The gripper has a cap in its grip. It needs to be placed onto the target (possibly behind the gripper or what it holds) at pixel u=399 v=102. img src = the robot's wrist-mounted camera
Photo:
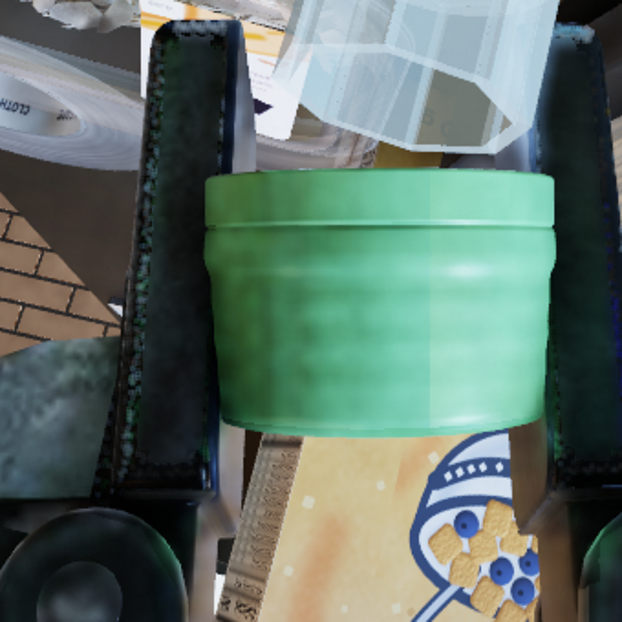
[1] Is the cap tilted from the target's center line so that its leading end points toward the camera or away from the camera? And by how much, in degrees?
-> toward, 14°

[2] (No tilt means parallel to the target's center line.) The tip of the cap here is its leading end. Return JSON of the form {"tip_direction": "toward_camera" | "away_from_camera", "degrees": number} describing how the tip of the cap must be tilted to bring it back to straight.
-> {"tip_direction": "away_from_camera", "degrees": 14}

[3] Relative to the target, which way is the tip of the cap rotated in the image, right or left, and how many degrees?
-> Left, 15 degrees

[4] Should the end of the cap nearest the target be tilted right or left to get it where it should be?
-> right

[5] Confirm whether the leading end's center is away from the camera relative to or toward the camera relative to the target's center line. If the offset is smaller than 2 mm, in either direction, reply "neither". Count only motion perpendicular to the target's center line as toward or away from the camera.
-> neither

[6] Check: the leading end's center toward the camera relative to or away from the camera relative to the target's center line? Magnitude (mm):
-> toward, 0.6 mm

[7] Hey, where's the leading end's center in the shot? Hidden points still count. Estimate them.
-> [380, 179]

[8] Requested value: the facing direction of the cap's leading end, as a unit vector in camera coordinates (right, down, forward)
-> [-0.01, -0.99, 0.13]

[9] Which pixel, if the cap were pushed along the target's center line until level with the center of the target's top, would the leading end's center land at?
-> [401, 99]

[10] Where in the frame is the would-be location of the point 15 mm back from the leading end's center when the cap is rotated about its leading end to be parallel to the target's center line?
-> [328, 375]
